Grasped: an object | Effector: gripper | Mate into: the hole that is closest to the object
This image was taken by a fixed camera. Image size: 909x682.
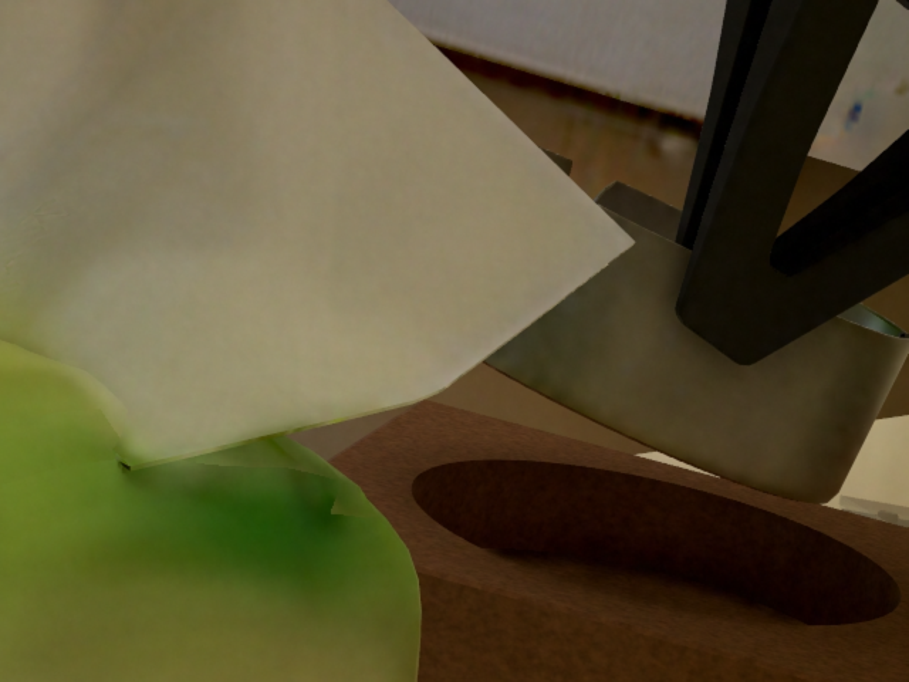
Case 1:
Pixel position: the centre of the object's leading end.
x=607, y=395

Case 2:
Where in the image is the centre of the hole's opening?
x=655, y=537

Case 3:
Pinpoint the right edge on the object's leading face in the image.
x=829, y=502

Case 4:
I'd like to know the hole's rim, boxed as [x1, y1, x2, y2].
[411, 460, 900, 625]

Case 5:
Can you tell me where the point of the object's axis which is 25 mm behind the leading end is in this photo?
x=674, y=258

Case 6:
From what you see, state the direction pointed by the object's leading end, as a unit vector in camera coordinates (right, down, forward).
[-0.43, 0.89, 0.13]

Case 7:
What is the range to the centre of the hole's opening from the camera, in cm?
54.3 cm

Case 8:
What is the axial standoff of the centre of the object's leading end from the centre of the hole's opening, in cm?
2.13 cm

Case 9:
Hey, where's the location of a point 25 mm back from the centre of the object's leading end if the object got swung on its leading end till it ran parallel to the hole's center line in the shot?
x=640, y=248

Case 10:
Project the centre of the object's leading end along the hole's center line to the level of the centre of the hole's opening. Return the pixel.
x=579, y=518

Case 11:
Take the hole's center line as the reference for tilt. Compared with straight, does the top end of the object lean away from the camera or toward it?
away

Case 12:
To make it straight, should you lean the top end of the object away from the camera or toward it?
toward

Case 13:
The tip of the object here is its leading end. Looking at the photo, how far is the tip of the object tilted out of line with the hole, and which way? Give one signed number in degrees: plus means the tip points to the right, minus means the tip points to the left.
-13.0°

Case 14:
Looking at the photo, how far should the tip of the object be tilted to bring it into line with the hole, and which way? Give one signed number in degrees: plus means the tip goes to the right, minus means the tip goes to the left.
13.0°

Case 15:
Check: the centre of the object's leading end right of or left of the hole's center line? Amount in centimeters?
Left, 1.30 cm

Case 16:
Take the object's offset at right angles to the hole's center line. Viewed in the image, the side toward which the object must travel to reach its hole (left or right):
Right
